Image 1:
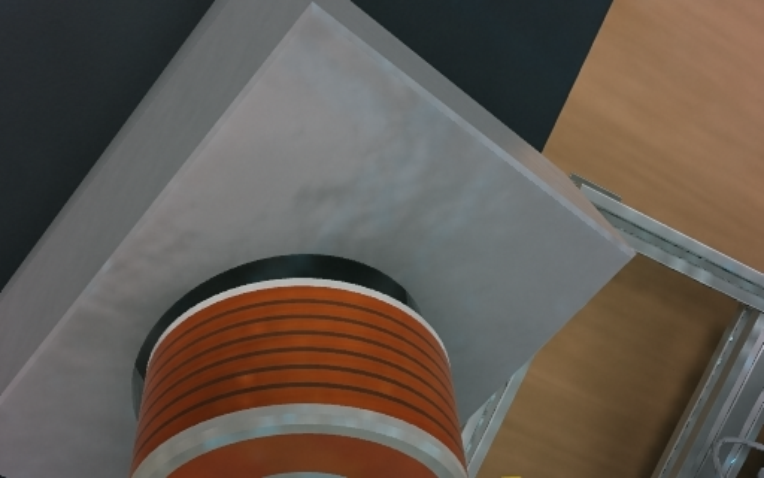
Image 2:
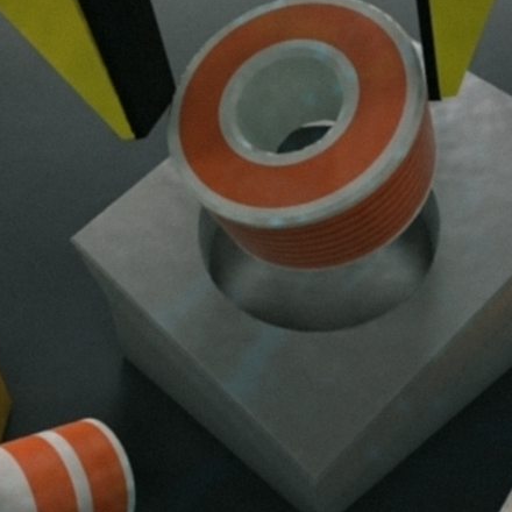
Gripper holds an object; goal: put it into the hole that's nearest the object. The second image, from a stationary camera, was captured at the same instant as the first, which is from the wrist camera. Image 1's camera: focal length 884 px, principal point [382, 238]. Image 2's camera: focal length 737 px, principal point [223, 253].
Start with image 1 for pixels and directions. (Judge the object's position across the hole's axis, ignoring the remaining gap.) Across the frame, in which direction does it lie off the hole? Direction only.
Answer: right
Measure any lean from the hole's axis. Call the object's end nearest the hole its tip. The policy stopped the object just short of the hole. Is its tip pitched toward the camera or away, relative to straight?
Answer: Its tip is pitched toward the camera.
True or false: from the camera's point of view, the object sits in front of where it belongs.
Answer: True
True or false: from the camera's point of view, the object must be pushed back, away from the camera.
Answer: True
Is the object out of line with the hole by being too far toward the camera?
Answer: Yes
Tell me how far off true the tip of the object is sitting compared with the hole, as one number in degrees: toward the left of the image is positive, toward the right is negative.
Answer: -12°
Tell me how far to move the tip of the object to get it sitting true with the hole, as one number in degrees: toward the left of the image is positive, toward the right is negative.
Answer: 12°
